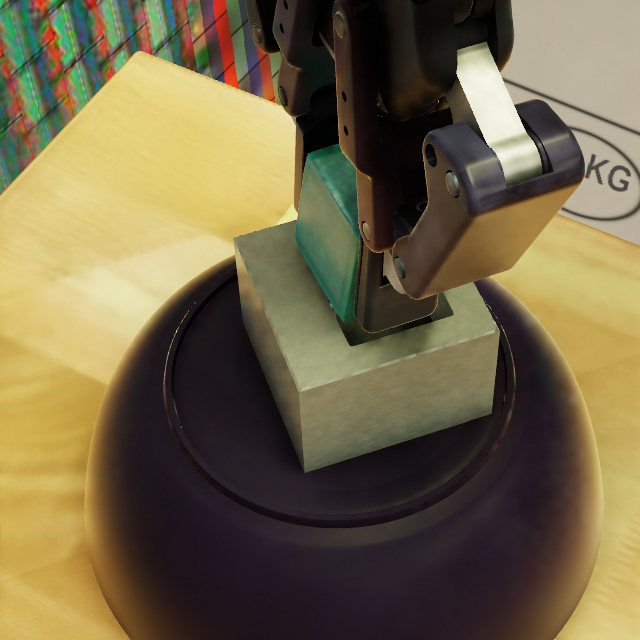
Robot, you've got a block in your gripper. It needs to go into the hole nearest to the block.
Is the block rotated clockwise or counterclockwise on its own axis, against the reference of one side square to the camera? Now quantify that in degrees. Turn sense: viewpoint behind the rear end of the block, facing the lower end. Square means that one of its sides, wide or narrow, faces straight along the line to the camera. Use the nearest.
32° counterclockwise
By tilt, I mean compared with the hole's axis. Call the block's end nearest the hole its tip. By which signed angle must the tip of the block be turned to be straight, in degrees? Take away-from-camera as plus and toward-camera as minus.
+2°
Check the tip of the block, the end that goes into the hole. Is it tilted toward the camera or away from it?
Toward the camera
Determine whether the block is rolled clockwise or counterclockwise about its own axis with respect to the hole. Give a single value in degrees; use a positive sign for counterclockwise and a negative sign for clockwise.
6
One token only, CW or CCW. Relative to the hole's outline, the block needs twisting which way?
CW
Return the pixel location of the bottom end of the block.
(357, 270)
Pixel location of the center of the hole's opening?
(377, 279)
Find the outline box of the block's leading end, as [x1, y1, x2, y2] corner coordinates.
[292, 218, 424, 325]
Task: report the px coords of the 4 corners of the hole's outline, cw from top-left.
(302, 244), (403, 215), (455, 315), (349, 347)
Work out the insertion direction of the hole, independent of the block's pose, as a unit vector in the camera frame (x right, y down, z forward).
[0.03, 0.62, 0.79]
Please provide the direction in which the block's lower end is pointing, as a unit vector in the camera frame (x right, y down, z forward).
[-0.08, 0.65, 0.76]
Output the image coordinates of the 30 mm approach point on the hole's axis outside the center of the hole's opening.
(376, 206)
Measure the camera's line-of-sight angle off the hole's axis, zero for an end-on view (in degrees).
40
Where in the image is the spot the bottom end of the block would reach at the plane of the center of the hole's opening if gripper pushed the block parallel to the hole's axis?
(357, 279)
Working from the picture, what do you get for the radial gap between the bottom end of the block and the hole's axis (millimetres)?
5.4
